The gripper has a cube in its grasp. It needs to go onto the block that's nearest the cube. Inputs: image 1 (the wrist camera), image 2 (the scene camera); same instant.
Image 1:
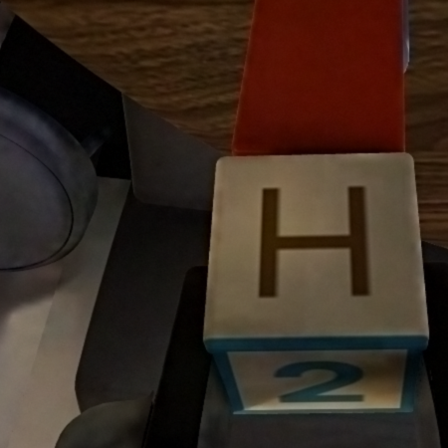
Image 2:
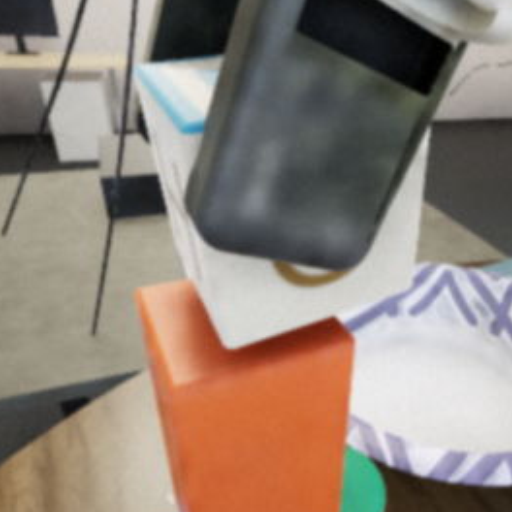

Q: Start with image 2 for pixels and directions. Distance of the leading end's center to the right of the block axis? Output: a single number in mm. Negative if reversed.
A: 8
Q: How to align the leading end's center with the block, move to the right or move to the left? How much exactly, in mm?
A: left, 8 mm
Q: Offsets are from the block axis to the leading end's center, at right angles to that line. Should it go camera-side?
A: Yes.
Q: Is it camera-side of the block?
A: No.
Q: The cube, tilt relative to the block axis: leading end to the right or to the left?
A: right
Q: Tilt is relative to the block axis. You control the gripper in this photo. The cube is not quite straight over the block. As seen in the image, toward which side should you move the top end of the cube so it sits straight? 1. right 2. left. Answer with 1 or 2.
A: 1
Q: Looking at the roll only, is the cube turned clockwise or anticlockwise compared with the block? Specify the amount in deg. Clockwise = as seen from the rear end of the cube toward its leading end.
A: clockwise, 1 deg
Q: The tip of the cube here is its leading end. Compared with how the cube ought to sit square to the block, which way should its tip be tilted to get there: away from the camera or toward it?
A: Toward it
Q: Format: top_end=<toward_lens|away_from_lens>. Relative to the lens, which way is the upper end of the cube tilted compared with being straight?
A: top_end=toward_lens
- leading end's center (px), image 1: (317, 201)
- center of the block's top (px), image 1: (320, 202)
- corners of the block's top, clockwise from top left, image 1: (229, 148), (406, 151), (401, 251), (246, 246)
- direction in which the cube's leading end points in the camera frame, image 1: [0.00, -0.79, 0.61]
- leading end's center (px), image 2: (287, 269)
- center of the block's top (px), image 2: (238, 310)
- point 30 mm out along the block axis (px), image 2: (226, 125)
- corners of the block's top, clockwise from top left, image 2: (131, 286), (286, 257), (360, 338), (166, 392)
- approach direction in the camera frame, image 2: [-0.04, 0.84, 0.54]
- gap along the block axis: 6 mm
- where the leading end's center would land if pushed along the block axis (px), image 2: (287, 300)
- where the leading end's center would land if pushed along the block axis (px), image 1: (319, 172)
